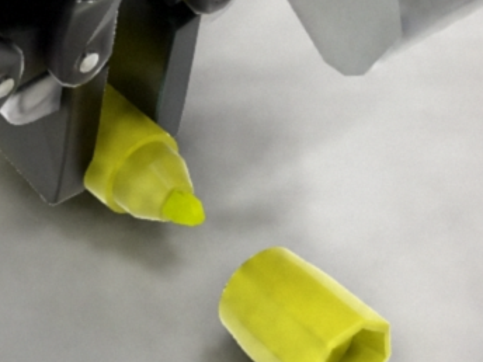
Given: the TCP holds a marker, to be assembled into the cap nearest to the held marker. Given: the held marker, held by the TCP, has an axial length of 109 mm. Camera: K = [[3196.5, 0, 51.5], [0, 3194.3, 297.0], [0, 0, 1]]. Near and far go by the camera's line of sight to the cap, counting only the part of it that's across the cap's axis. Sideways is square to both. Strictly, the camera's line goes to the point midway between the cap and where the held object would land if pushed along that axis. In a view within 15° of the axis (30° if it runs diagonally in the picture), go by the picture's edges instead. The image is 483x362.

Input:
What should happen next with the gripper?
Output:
It's lined up and straight, so guide it straight in.

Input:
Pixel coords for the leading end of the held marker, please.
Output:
(201, 224)

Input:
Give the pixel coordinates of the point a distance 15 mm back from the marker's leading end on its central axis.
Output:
(143, 176)

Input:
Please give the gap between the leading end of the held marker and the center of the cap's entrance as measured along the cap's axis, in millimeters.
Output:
17

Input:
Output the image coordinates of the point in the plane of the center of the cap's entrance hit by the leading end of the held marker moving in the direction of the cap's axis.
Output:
(265, 280)

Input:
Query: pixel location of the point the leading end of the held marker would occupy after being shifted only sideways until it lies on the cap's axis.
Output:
(192, 231)
